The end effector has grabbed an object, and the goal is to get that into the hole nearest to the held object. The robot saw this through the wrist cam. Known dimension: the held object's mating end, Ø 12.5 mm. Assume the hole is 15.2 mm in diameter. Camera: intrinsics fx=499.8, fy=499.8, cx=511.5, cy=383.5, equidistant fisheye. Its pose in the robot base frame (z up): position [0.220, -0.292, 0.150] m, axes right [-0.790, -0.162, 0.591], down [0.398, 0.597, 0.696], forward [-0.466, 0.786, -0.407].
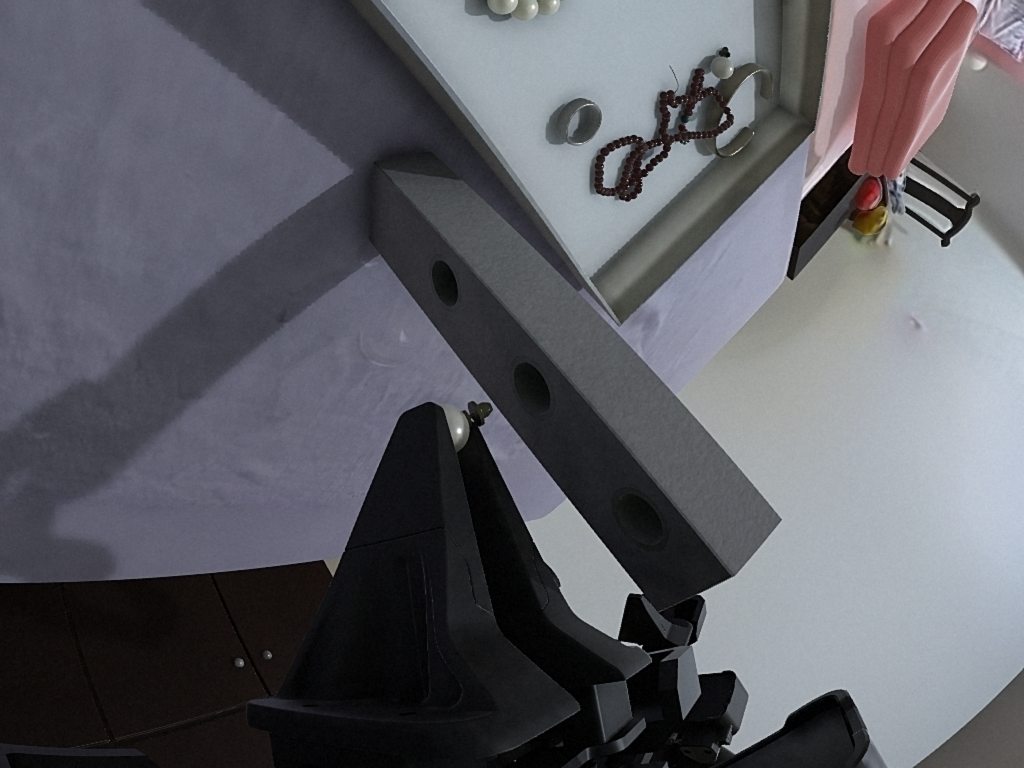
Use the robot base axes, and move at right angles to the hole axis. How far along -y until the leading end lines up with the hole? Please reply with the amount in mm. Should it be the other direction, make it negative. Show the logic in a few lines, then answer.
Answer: Move toward the bottom of the picture ≈ 0.5 mm, along [0.02, 0.45, 0.89]
Move to the far side ≈ 0.0 mm, along [0.05, 0.89, -0.45]
y: 0.5 × 0.45 + 0.0 × 0.89 = 0.2 mm
So: -0.2
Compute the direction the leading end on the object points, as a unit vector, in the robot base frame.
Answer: [-1.00, -0.07, 0.05]
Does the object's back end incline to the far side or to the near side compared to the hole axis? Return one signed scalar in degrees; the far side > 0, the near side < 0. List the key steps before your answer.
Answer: Leading end at [491, 406]
10 mm back along its center line: [457, 423]
If it were straight, that would be at [458, 422]
The difference has a component of 2.1 px to the far side
At about 1.57 px/mm, that's 2.1 / 1.57 = 1.3 mm
Its back end leans asin(1.3 / 10) = 7° that way, so its leading end points to the near side
So: 7
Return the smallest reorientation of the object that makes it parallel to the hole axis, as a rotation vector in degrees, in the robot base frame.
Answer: [0, -3, -7]
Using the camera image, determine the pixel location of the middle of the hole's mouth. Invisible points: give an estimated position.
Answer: [531, 388]
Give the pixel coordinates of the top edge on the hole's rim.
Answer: [519, 363]
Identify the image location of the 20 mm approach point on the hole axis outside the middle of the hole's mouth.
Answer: [470, 418]
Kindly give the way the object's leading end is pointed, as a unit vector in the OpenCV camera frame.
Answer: [0.83, -0.40, 0.38]
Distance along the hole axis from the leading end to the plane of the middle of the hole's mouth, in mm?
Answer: 13.3 mm
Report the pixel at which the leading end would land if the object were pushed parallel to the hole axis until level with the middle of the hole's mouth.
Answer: [530, 387]
